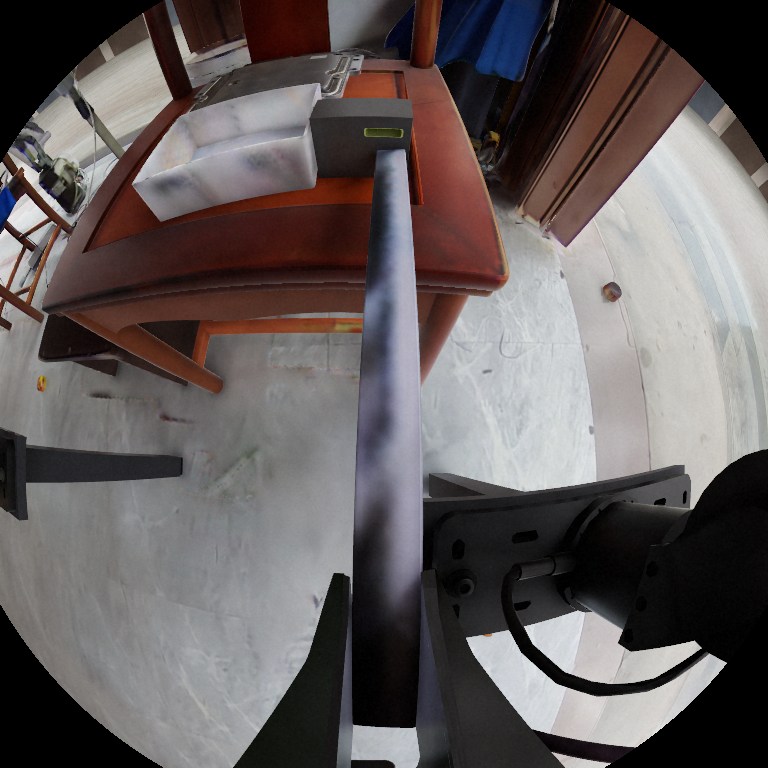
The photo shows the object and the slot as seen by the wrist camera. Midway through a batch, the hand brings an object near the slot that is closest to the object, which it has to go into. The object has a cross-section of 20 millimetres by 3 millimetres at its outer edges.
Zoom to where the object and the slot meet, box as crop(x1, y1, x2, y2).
crop(350, 120, 460, 230)
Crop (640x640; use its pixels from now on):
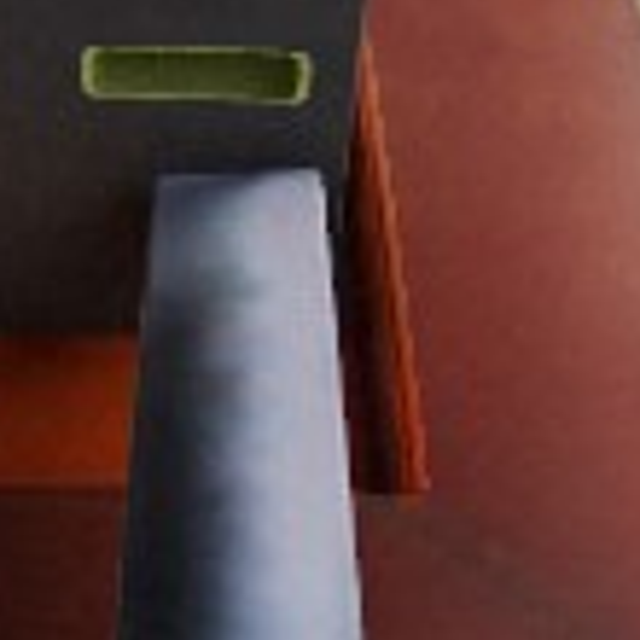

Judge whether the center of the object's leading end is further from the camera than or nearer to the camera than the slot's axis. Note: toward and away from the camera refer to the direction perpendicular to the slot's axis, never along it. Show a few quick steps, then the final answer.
Leading end at (237,183), slot at (195,73)
Gap along the axis ≈ 1.3 mm
Pushed straight in, it lands at (237,178)
Its miss has a component of 103.4 px further from the camera
Scale that way ≈ 6.5 px/mm
Offset = 103.4 / 6.5 = 15.9 mm
Final answer: Further

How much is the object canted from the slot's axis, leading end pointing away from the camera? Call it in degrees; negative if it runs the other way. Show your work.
Leading end at (237,183)
50 mm back along its center line: (237,365)
If it were straight, that would be at (233,438)
The difference has a component of 67.4 px nearer to the camera
At about 6.96 px/mm, that's 67.4 / 6.96 = 9.7 mm
Its back end leans asin(9.7 / 50) = 11° that way, so its leading end points further from the camera
Final answer: 11

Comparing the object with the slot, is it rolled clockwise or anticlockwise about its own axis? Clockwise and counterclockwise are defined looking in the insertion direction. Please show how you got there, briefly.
Across its leading end, its midline runs from (154,188) to (321,180)
Matched to the slot, that would run from (154,180) to (321,188)
So it's rolled about 6° anticlockwise
Final answer: Anticlockwise

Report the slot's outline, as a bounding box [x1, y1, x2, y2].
[91, 48, 302, 100]
